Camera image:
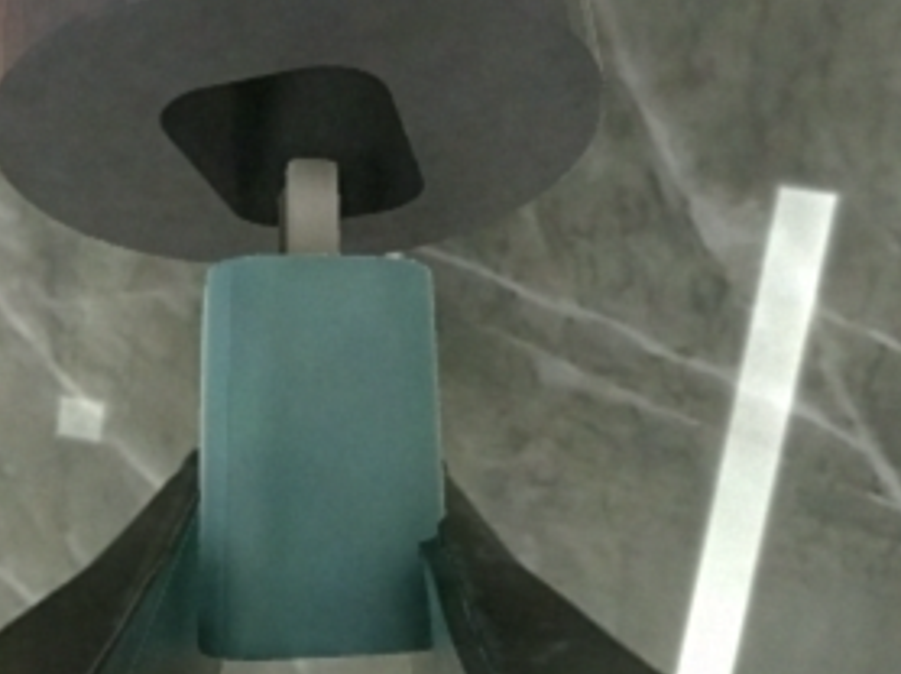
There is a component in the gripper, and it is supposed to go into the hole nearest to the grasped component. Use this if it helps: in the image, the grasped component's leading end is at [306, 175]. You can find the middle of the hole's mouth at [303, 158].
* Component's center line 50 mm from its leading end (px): [311, 561]
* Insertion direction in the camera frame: [-0.08, -0.93, 0.36]
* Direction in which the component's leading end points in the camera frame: [-0.02, -0.97, 0.23]
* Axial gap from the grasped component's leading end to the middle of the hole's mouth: 2.7 mm
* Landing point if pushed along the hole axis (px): [304, 158]
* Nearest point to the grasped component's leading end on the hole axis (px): [304, 176]
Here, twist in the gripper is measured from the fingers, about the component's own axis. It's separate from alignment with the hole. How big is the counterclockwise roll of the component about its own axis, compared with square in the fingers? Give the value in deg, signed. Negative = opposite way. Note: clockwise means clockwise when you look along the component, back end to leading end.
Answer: -8
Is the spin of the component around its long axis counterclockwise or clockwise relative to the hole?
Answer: Clockwise
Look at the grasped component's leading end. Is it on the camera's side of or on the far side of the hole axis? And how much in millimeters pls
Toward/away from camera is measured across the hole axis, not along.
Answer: Camera's side, 0.1 mm
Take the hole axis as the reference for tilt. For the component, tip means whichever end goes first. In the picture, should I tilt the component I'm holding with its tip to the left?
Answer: Yes
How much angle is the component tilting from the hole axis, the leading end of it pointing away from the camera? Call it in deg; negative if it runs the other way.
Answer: -8
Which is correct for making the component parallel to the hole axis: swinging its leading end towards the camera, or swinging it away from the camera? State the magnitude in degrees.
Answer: Away, 8 deg
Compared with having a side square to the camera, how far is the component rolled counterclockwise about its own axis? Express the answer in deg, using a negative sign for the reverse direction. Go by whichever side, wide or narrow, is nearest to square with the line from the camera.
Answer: -7
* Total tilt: 8 deg
